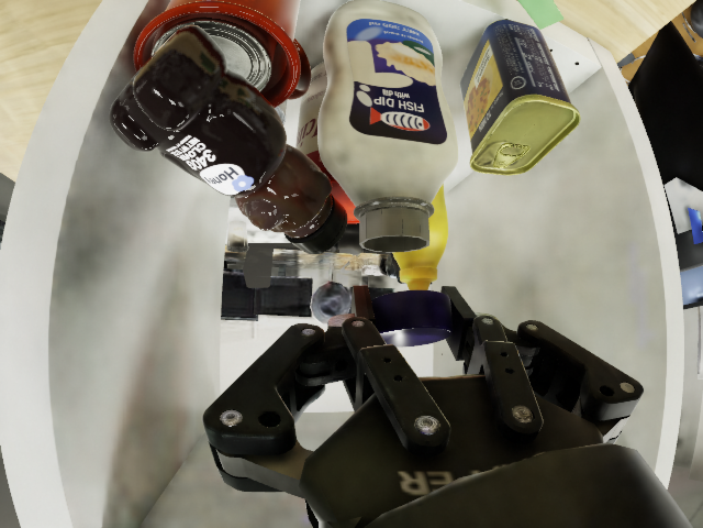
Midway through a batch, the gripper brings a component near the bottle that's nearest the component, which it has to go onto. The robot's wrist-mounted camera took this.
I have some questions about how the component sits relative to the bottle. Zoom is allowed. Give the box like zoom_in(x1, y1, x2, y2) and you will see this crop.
zoom_in(310, 180, 480, 350)
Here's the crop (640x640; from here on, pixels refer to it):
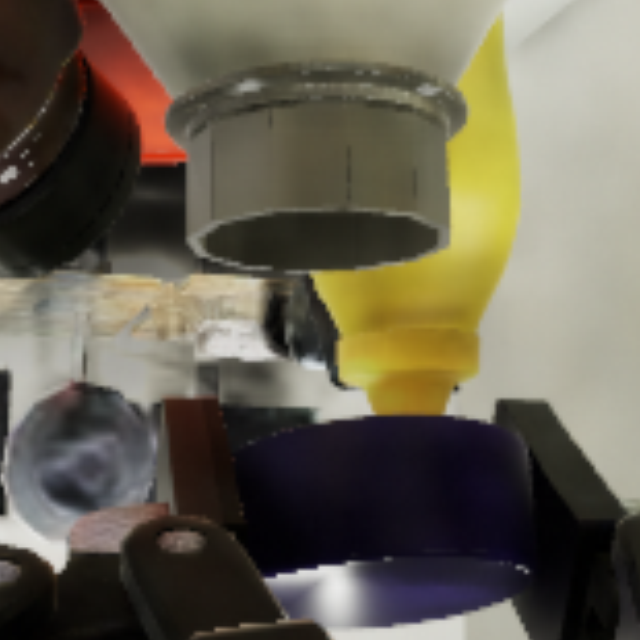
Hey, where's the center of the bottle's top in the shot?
(320, 243)
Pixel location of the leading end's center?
(369, 468)
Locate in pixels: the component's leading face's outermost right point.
(527, 457)
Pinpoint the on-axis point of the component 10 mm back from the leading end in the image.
(373, 544)
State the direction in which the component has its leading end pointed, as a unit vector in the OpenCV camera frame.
[0.00, -0.90, 0.44]
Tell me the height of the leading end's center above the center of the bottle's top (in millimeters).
29.4
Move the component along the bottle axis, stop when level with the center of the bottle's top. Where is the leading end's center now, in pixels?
(364, 242)
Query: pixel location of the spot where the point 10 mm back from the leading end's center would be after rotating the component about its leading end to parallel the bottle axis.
(369, 547)
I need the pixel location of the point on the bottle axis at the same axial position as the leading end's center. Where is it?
(323, 469)
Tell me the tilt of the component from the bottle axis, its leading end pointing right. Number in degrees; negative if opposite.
-3
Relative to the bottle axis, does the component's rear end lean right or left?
right
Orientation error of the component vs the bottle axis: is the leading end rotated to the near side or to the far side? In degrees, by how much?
15 deg to the far side
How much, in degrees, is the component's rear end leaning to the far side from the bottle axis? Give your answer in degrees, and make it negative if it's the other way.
-15
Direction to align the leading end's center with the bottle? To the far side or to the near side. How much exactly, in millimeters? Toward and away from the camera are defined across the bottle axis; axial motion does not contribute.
Hard to tell from this view: probably between 4.0 mm to the near side and 6.0 mm to the far side. I'd look again from closer, or from another side.
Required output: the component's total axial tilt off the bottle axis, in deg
15
